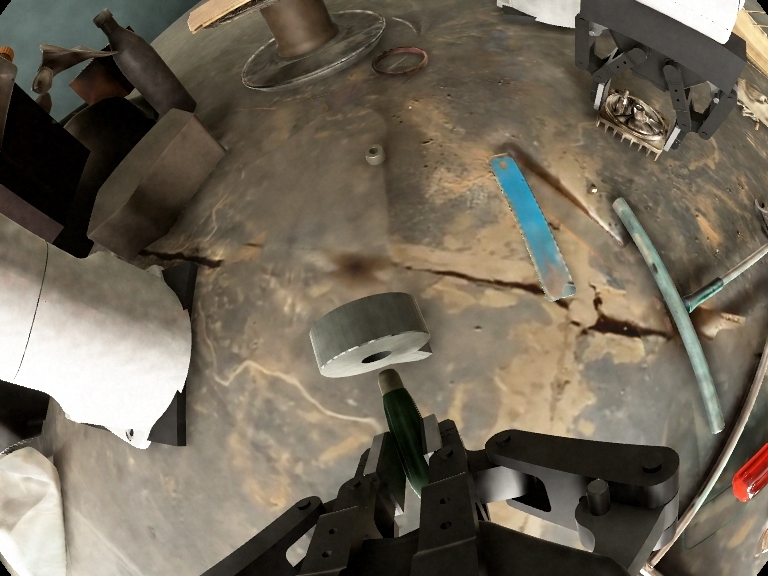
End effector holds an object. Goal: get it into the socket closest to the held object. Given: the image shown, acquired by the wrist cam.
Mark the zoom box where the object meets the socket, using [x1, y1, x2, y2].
[300, 320, 430, 450]
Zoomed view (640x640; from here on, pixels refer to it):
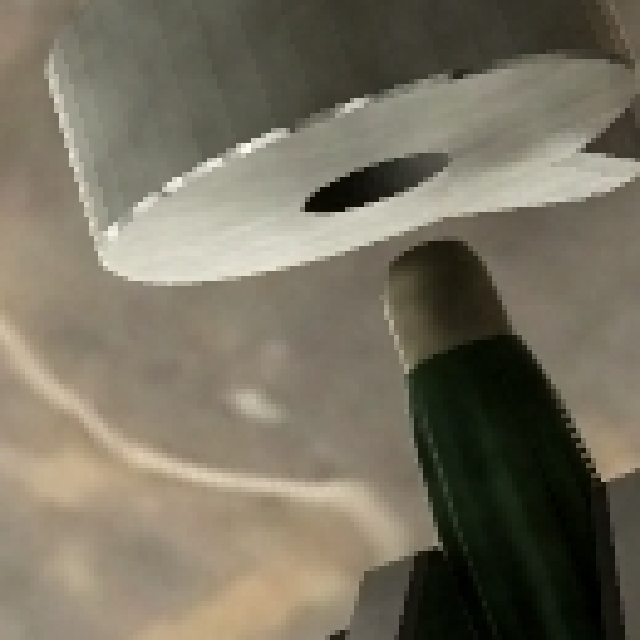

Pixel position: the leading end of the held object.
x=422, y=249

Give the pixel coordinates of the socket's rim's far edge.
x=383, y=199

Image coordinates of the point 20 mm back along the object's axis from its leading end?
x=489, y=430

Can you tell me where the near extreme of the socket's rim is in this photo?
x=370, y=165

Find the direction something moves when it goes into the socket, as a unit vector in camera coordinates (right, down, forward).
[-0.33, -0.85, 0.41]

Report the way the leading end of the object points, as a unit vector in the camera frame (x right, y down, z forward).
[-0.32, -0.77, 0.55]

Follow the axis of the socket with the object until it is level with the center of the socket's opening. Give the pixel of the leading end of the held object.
x=397, y=181

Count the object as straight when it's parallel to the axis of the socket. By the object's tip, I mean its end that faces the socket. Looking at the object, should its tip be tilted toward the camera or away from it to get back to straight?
toward

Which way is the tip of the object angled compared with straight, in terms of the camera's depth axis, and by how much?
Away from the camera, 9°

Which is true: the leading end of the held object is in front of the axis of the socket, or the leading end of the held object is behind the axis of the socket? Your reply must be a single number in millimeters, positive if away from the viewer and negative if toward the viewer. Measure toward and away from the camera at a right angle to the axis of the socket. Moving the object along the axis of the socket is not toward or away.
+2
